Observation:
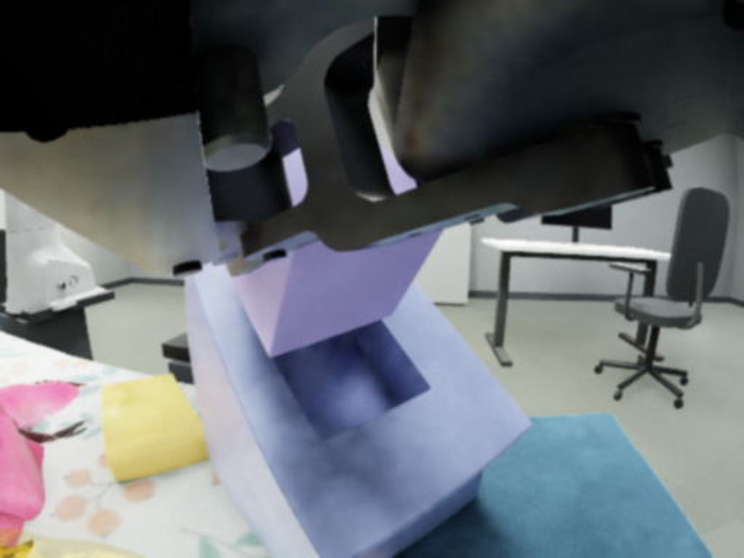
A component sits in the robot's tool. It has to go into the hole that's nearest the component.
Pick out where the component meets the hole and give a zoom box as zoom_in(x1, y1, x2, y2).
zoom_in(40, 130, 460, 550)
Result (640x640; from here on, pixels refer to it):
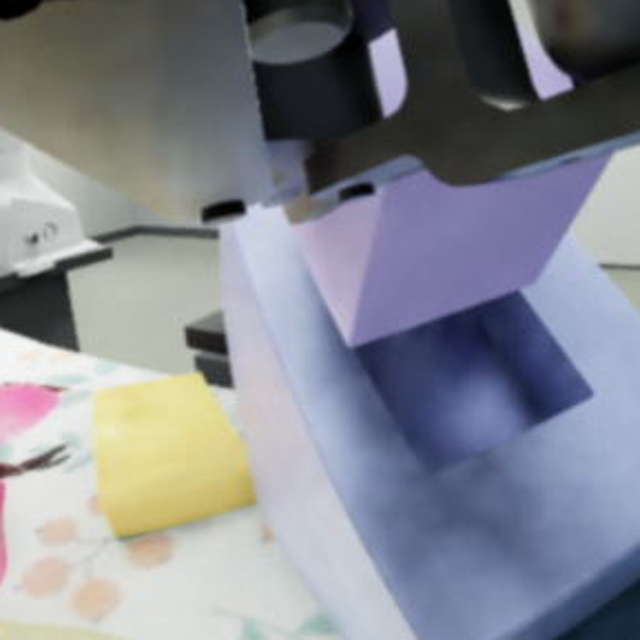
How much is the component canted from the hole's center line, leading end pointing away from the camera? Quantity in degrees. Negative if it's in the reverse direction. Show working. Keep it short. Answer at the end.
Leading end at (401, 232)
20 mm back along its center line: (419, 173)
If it were straight, that would be at (422, 168)
The difference has a component of 5.1 px toward the camera
At about 2.57 px/mm, that's 5.1 / 2.57 = 2.0 mm
Its rear end leans asin(2.0 / 20) = 6° that way, so its leading end points away from the camera
So: 6
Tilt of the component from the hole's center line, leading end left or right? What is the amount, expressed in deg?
0°
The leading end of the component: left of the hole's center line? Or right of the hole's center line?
Left
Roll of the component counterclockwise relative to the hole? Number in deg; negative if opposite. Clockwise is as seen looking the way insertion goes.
1
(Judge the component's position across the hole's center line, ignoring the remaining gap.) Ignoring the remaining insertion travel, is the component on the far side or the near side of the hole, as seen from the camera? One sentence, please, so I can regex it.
It is on the far side.
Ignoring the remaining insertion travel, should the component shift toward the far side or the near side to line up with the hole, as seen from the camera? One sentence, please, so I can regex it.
It should shift toward the near side.
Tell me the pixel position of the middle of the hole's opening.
(463, 347)
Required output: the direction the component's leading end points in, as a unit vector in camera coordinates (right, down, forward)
[-0.33, 0.66, 0.67]
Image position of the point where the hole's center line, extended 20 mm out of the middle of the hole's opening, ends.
(490, 295)
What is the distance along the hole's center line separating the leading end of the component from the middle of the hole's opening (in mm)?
14.9 mm
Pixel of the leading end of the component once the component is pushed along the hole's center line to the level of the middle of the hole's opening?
(388, 273)
